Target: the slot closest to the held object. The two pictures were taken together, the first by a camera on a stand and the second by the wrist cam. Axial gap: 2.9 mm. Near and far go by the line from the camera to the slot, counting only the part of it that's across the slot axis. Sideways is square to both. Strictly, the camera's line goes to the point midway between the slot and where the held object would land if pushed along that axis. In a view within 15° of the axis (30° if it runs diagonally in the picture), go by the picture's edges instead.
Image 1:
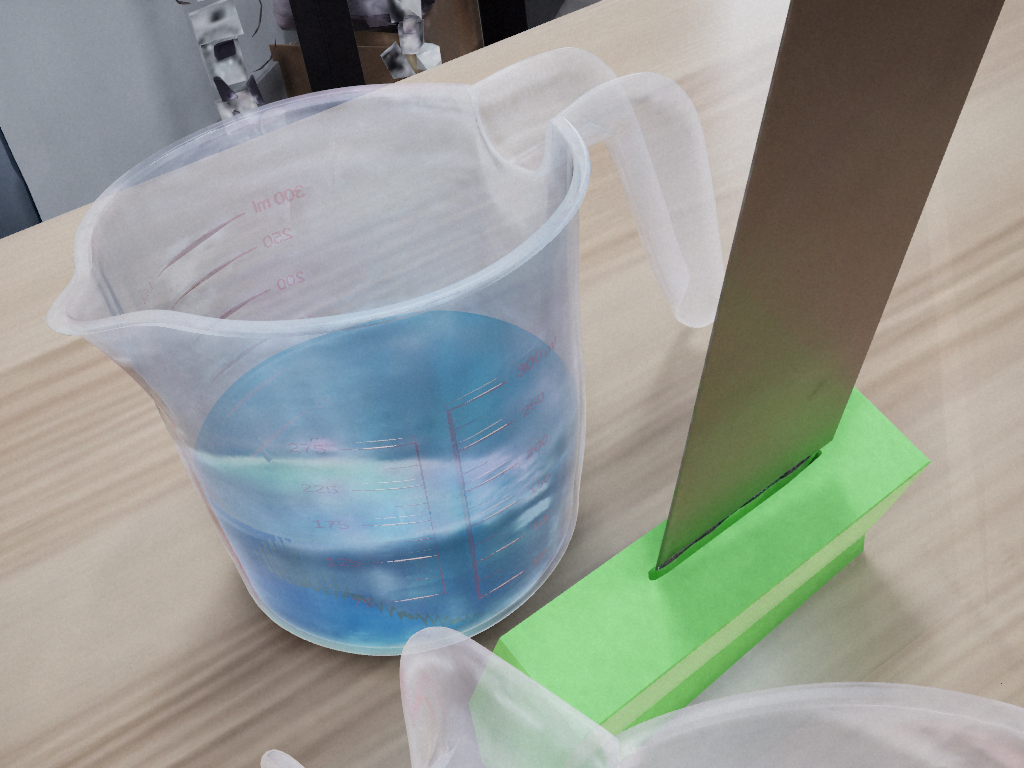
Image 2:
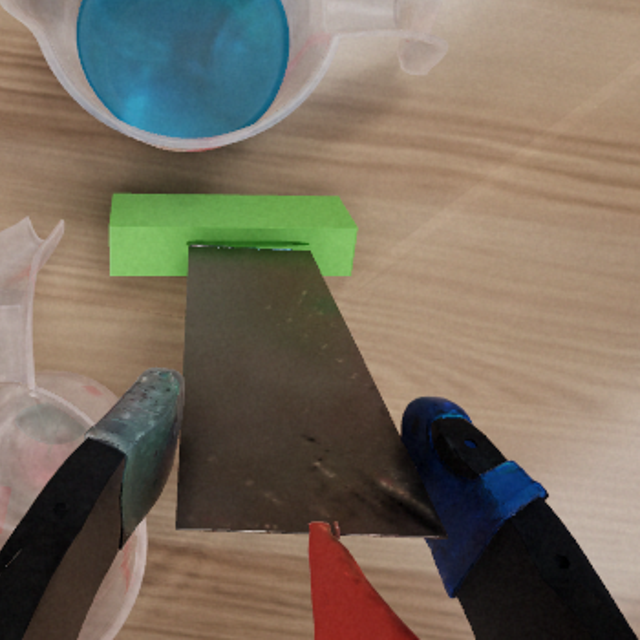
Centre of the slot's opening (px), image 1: [739, 511]
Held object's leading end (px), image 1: [746, 504]
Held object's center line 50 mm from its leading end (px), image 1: [814, 304]
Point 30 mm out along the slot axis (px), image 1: [804, 420]
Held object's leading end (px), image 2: [249, 247]
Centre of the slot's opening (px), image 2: [248, 243]
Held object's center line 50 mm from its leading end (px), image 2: [265, 298]
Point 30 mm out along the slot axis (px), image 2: [260, 284]
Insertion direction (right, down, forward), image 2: [-0.10, -0.39, 0.91]
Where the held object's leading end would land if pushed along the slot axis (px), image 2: [248, 244]
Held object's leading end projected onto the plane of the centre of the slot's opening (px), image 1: [740, 512]
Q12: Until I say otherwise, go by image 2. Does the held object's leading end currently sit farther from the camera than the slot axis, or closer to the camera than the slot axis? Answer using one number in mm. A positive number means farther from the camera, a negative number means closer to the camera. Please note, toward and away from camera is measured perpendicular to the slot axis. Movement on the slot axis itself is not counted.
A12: 0.4
